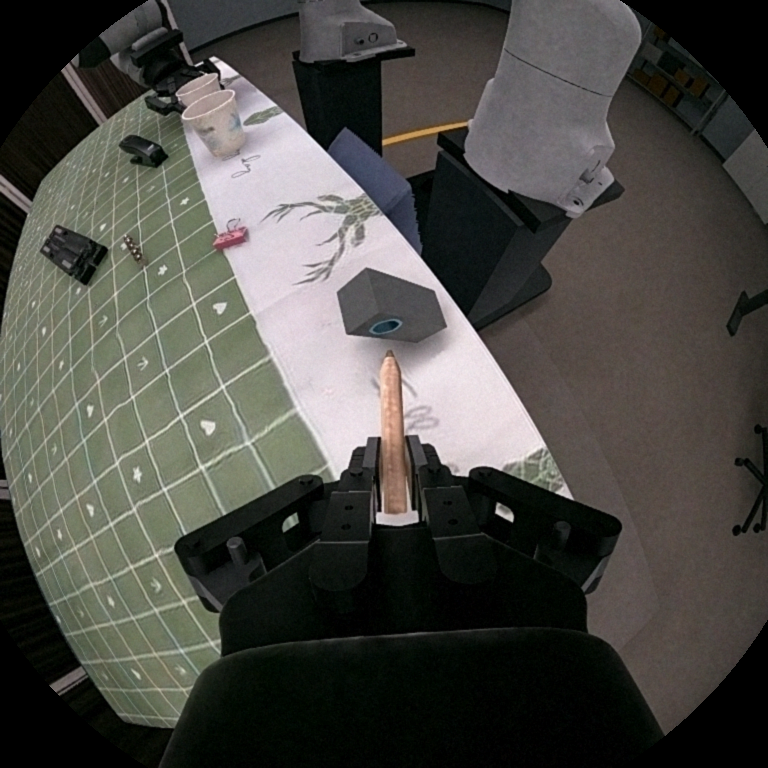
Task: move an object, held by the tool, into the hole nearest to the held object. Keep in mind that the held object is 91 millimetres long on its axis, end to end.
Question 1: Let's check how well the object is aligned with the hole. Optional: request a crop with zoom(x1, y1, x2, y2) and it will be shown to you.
zoom(310, 260, 470, 420)
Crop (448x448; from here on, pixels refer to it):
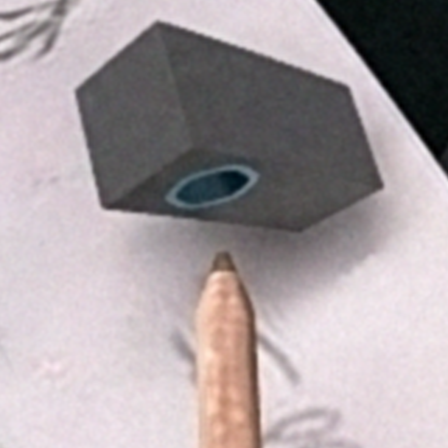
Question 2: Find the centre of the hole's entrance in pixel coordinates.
(212, 187)
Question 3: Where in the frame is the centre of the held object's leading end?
(222, 254)
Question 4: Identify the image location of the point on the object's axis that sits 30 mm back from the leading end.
(228, 394)
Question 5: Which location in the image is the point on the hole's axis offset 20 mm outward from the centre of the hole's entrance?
(235, 269)
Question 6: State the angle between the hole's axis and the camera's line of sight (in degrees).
68°
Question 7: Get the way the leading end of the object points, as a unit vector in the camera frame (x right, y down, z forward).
[-0.03, -0.95, 0.32]
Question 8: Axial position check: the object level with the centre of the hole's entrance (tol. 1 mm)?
No
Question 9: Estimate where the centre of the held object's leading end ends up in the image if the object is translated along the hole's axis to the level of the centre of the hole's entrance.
(199, 170)
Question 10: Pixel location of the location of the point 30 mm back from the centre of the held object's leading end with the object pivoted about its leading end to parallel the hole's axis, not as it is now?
(260, 393)
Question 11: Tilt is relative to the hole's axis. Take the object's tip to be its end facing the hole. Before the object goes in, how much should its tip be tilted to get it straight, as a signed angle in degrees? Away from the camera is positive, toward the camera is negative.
-8°
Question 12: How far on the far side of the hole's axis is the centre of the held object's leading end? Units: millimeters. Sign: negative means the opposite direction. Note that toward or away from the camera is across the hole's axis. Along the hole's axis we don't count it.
-11.4
